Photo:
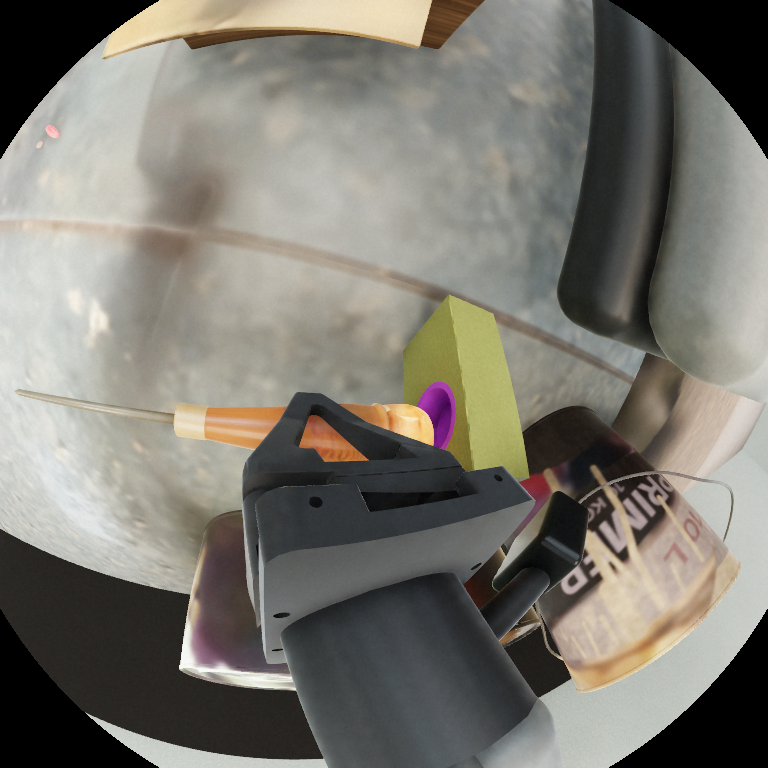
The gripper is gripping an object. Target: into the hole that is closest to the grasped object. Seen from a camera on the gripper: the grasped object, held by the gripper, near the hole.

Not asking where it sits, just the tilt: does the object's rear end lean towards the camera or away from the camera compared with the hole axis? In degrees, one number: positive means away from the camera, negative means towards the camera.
-1
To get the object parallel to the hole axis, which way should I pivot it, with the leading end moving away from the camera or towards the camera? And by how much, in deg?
towards, 1 degree
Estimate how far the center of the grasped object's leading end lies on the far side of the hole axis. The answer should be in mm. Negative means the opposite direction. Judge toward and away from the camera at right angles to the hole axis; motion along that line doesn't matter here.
-4.6
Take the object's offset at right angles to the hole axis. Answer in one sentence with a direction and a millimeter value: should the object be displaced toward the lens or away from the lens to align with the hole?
It should be displaced 4.6 mm away from the lens.
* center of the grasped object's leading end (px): (420, 439)
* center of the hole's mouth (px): (431, 421)
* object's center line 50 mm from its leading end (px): (332, 434)
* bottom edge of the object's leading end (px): (418, 467)
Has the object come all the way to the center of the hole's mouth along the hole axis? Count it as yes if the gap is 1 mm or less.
no
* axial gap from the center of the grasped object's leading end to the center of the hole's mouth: 7.2 mm
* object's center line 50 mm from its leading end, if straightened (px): (334, 423)
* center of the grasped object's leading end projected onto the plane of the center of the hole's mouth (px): (431, 441)
